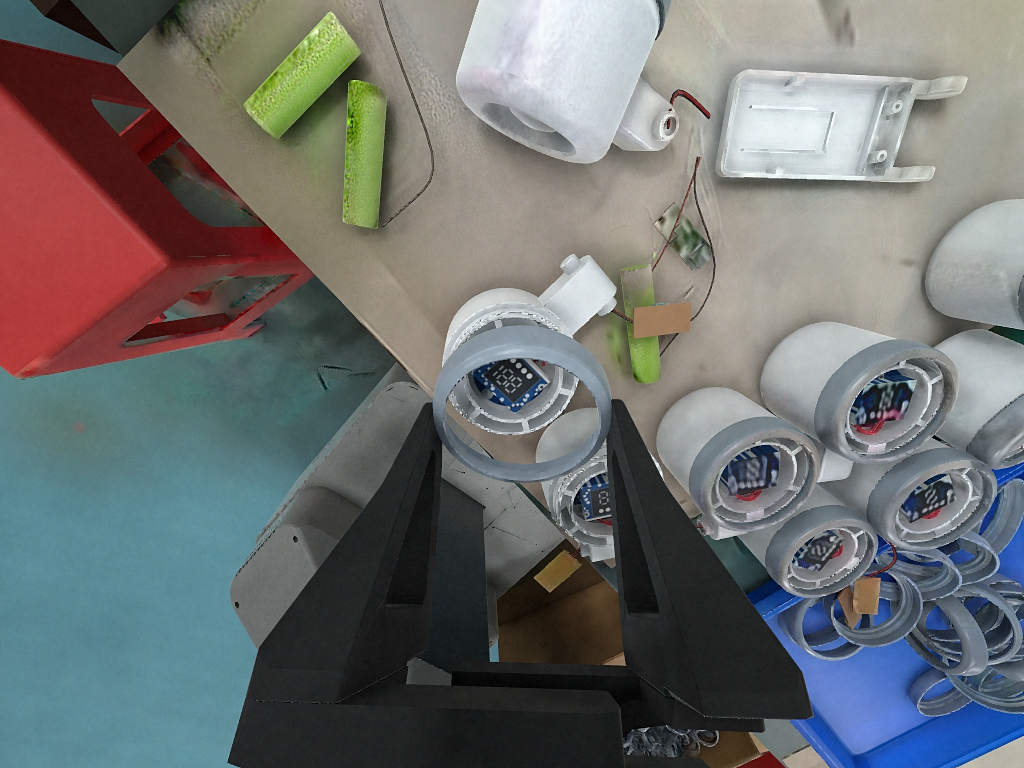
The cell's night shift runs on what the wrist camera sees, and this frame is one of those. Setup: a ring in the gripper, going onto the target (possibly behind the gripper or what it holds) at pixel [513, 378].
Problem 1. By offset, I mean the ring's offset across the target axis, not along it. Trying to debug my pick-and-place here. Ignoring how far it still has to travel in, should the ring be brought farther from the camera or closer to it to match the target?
Closer
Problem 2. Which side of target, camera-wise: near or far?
Far.
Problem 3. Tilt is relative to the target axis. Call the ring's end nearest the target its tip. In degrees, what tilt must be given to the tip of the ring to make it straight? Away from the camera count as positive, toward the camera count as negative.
+10°
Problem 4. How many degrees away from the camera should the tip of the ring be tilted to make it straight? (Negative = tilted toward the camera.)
10°
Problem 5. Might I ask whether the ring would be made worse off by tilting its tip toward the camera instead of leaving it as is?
Yes
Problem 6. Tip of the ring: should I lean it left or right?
Left.
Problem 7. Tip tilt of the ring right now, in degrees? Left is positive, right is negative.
-11°
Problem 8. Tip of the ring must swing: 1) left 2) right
1
